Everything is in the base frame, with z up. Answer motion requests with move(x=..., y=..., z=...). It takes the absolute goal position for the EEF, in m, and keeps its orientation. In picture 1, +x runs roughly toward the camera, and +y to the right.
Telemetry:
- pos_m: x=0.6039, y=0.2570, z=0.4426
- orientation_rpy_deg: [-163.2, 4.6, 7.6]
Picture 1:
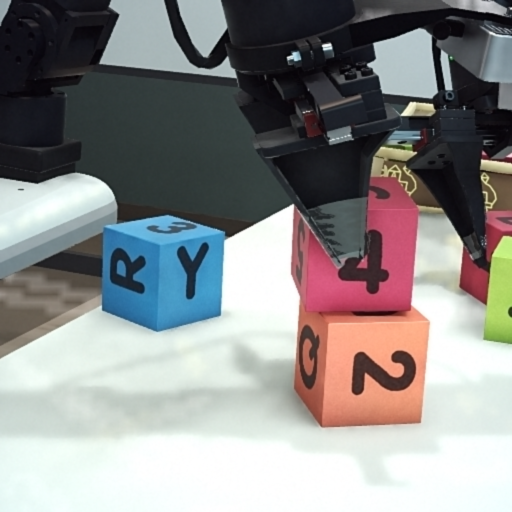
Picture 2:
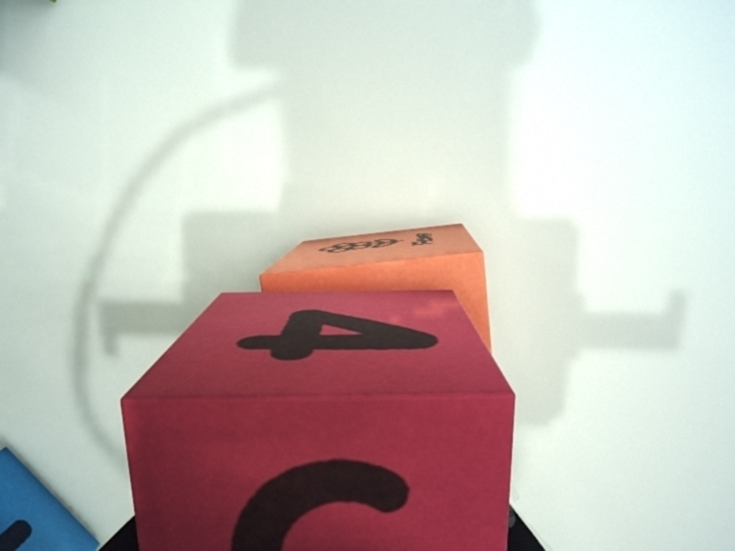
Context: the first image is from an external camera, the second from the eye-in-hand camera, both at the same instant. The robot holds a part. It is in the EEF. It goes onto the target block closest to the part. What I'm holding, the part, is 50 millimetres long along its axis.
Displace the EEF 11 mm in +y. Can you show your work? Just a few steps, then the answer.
Now at x=0.6039, y=0.2570, z=0.4426
Move by x=0.0000, y=0.0110, z=0.0000
x: 0.6039 + 0.0000 = 0.6039
y: 0.2570 + 0.0110 = 0.2680
z: 0.4426 + 0.0000 = 0.4426
Final answer: move(x=0.6039, y=0.2680, z=0.4426)

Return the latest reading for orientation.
[-163.2, 4.6, 7.6]
